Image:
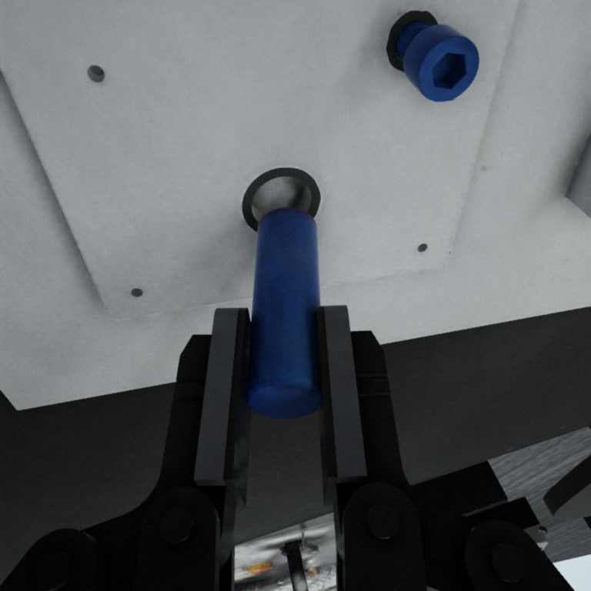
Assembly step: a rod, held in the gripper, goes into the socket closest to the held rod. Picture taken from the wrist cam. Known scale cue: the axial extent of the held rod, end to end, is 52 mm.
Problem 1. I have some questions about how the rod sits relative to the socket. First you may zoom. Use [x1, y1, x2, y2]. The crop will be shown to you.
[170, 130, 520, 480]
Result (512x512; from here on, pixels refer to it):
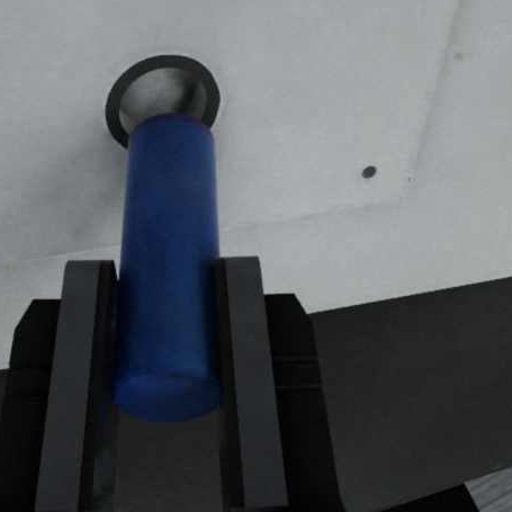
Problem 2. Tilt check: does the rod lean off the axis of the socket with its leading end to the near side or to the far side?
Near side
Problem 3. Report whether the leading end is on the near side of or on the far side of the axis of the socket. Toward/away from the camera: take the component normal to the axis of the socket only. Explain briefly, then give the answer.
Leading end at [171, 144], socket at [164, 109]
Gap along the axis ≈ 5.6 mm
Pushed straight in, it lands at [166, 127]
Its miss has a component of 18.0 px to the far side
Scale that way ≈ 4.38 px/mm
Offset = 18.0 / 4.38 = 4.1 mm
Final answer: Far side
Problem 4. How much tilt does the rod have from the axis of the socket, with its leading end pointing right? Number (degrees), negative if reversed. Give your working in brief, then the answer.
Leading end at [171, 144]
50 mm back along its center line: [169, 388]
If it were straight, that would be at [244, 361]
The difference has a component of 81.0 px left
At about 7.29 px/mm, that's 81.0 / 7.29 = 11.1 mm
Its back end leans asin(11.1 / 50) = 13° that way, so its leading end points right
Final answer: 13
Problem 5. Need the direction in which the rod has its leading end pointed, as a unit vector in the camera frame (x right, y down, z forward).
[0.00, -0.77, 0.64]
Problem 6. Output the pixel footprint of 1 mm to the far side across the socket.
4.5
